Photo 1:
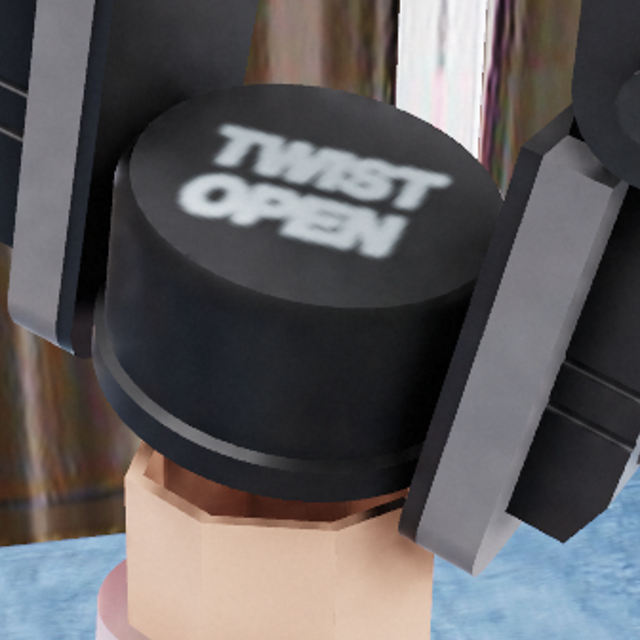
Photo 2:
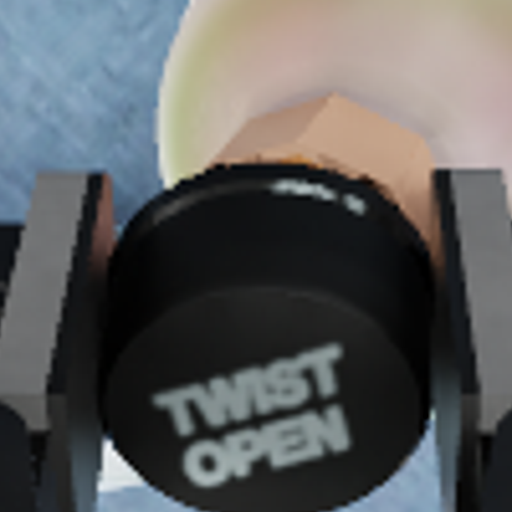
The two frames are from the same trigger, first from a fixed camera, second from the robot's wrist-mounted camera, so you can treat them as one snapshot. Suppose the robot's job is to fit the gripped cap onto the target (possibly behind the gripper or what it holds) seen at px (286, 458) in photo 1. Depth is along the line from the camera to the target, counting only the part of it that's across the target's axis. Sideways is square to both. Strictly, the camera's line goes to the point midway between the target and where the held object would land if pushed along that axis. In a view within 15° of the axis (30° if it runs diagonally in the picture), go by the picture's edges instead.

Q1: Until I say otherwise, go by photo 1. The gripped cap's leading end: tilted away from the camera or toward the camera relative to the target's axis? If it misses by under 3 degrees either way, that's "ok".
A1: away
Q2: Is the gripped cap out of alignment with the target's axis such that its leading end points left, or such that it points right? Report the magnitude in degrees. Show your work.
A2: Leading end at (290, 359)
10 mm back along its center line: (309, 263)
If it were straight, that would be at (292, 242)
The difference has a component of 17.4 px right
At about 12.58 px/mm, that's 17.4 / 12.58 = 1.4 mm
Its tail end leans asin(1.4 / 10) = 8° that way, so its leading end points left
=> left, 8 degrees
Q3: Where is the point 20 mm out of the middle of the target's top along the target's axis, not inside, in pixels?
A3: (290, 229)
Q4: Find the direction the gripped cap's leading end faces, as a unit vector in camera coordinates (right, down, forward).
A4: [-0.15, 0.74, 0.65]
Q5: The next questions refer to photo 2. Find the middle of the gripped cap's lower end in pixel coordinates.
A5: (271, 295)
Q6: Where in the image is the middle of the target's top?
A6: (297, 263)
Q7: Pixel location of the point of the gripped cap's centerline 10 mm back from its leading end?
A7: (268, 362)
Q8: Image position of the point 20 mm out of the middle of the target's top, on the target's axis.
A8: (235, 353)
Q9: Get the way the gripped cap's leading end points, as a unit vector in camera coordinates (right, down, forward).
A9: [0.04, -0.63, 0.78]
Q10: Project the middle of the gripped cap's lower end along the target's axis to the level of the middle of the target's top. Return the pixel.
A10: (296, 258)
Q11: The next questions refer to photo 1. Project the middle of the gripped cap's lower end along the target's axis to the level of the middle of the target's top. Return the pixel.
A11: (289, 455)
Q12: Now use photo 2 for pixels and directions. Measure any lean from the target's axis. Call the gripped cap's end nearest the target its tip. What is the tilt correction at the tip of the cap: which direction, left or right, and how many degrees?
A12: Right, 20°
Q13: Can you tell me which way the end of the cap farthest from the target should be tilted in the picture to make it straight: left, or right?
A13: Left
